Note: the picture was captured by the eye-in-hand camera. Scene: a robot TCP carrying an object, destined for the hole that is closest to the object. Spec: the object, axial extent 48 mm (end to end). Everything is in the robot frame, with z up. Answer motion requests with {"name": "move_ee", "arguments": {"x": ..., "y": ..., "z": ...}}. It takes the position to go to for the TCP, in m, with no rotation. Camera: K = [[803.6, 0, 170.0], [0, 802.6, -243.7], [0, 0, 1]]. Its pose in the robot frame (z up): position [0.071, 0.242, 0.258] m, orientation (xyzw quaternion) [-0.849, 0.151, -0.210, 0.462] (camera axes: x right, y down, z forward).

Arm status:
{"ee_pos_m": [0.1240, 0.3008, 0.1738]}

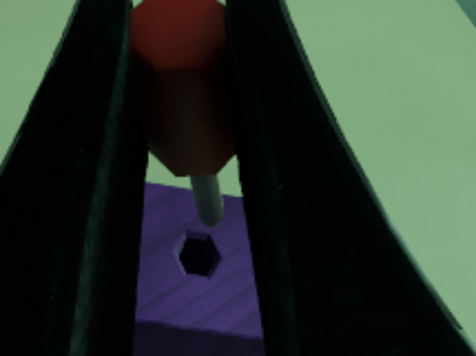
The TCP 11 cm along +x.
{"name": "move_ee", "arguments": {"x": 0.2340, "y": 0.3008, "z": 0.1738}}
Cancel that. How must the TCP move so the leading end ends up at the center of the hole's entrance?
{"name": "move_ee", "arguments": {"x": 0.1239, "y": 0.3010, "z": 0.1643}}
